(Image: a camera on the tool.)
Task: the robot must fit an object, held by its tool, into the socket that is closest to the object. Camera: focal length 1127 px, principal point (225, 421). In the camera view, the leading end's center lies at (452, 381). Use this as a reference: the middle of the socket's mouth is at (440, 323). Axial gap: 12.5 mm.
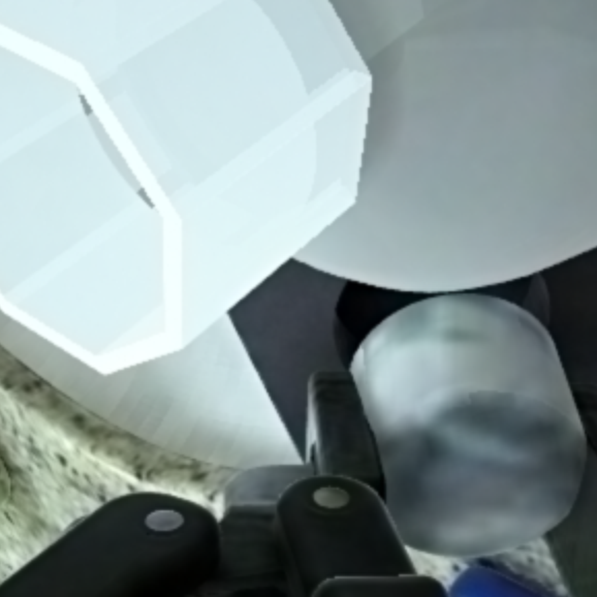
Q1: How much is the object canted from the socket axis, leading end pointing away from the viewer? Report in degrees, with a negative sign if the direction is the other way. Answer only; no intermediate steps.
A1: -1
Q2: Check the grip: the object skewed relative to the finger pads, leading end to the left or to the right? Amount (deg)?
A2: left, 1°
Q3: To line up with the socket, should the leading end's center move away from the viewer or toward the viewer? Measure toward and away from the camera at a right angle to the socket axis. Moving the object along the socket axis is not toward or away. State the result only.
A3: toward
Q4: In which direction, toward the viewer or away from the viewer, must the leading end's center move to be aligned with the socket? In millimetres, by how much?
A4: toward, 1.9 mm
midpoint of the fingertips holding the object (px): (447, 432)
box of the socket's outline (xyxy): [333, 228, 549, 408]
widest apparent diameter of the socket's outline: 219 px
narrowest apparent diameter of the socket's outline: 177 px
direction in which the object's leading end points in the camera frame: [0.02, -0.64, 0.77]
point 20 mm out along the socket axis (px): (458, 402)
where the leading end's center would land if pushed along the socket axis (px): (441, 333)
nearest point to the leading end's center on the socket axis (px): (451, 371)
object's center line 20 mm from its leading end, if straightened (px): (472, 470)
